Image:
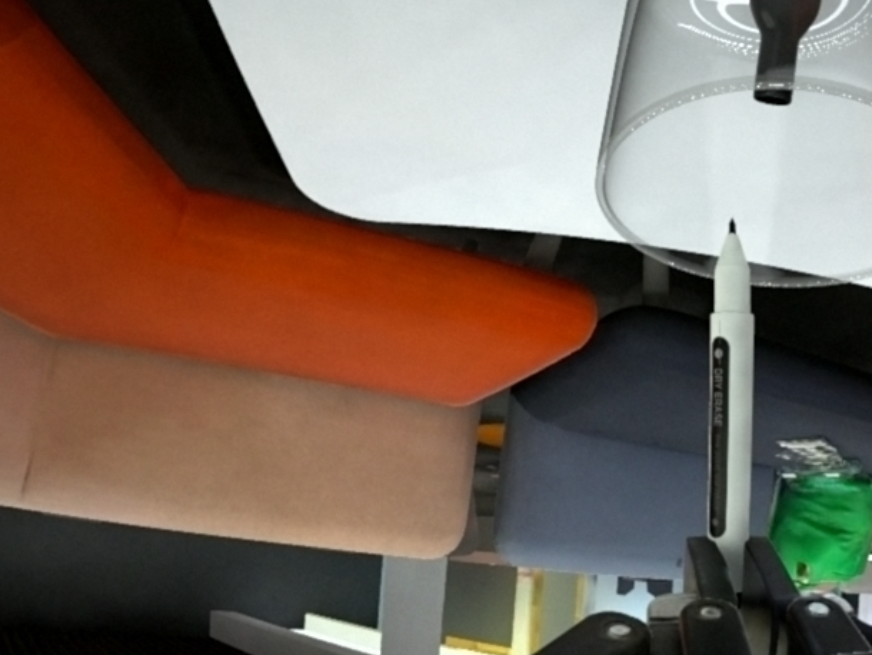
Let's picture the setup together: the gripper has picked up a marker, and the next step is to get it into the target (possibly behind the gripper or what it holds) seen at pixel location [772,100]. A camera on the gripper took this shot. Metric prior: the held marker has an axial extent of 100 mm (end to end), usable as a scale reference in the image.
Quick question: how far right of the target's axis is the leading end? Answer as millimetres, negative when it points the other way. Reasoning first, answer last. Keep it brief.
Leading end at [732, 216], target at [772, 100]
Gap along the axis ≈ 33.8 mm
Pushed straight in, it lands at [748, 91]
Its miss has a component of 25.0 px left
Scale that way ≈ 3.91 px/mm
Offset = 25.0 / 3.91 = 6.4 mm
=> -6.4
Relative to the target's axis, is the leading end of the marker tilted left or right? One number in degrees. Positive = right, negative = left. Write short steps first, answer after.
Leading end at [732, 216]
50 mm back along its center line: [731, 411]
If it were straight, that would be at [706, 404]
The difference has a component of 26.0 px right
At about 3.88 px/mm, that's 26.0 / 3.88 = 6.7 mm
Its back end leans asin(6.7 / 50) = 8° that way, so its leading end points left
=> -8
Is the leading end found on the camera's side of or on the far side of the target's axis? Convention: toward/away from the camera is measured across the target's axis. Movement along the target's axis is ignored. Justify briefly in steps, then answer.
Leading end at [732, 216], target at [772, 100]
Gap along the axis ≈ 33.8 mm
Pushed straight in, it lands at [748, 91]
Its miss has a component of 5.6 px towards the camera
Scale that way ≈ 0.92 px/mm
Offset = 5.6 / 0.92 = 6.1 mm
=> Camera's side
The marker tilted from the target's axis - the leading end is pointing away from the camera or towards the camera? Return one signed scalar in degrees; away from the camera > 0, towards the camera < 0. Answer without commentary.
13
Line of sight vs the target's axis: 76°
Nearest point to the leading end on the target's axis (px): [756, 221]
